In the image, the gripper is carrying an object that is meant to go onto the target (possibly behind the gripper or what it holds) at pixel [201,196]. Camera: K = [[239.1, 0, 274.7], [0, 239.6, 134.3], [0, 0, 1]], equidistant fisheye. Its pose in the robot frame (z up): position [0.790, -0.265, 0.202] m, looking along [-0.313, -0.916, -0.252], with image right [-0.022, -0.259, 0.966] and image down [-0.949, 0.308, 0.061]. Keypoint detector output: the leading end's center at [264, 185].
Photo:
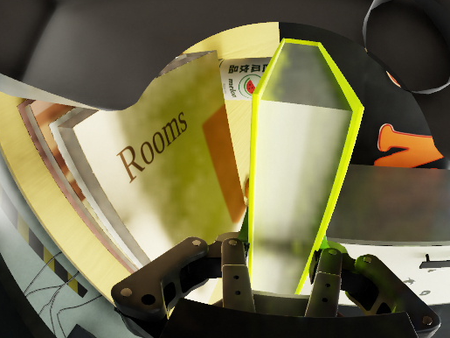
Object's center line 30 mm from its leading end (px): [296, 189]
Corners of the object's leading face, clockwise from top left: [282, 38], [267, 206], [248, 319], [251, 93]
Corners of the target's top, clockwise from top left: [72, 127], [217, 49], [247, 215], [201, 316]
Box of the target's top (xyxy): [72, 49, 247, 316]
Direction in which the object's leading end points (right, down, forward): [-0.99, -0.12, 0.04]
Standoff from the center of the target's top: 58.7 mm
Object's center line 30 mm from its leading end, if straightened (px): [296, 189]
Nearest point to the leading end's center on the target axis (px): [258, 206]
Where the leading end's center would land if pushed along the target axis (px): [208, 178]
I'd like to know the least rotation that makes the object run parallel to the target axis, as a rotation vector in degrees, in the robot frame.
[-11, 7, 0]
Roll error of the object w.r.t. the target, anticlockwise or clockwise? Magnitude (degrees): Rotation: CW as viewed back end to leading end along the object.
Clockwise, 1°
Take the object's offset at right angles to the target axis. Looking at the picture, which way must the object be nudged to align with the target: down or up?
Down
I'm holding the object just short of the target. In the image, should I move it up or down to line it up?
down
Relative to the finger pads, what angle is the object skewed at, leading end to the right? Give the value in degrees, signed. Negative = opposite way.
-90
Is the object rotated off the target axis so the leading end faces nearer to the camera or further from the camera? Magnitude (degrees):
Nearer, 13°
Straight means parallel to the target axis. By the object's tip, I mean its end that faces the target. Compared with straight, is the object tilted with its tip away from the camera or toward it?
It's tilted with its tip toward the camera.
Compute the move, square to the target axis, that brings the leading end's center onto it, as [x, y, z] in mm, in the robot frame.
[-10.8, 17.5, 0.0]
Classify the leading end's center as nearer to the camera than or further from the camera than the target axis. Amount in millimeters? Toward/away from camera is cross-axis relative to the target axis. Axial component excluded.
Further, 8.3 mm
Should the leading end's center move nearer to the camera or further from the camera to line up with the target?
Nearer
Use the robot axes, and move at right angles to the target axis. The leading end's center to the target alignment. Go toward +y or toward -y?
+y
